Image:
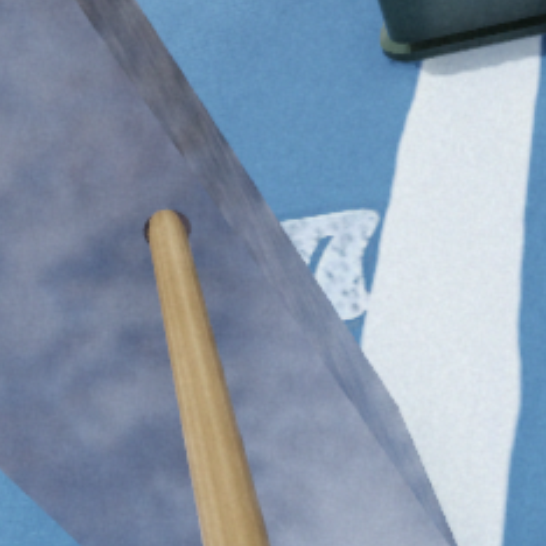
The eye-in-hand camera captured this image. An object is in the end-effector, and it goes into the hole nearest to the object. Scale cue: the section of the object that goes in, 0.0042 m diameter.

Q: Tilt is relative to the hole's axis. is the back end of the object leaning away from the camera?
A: no

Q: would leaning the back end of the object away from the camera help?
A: yes

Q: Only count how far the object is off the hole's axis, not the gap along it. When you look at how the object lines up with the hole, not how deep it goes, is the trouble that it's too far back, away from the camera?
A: No

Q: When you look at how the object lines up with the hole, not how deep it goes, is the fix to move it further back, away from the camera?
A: Yes

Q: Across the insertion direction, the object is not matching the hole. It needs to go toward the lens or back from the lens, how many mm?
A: Back from the lens, 3.2 mm.
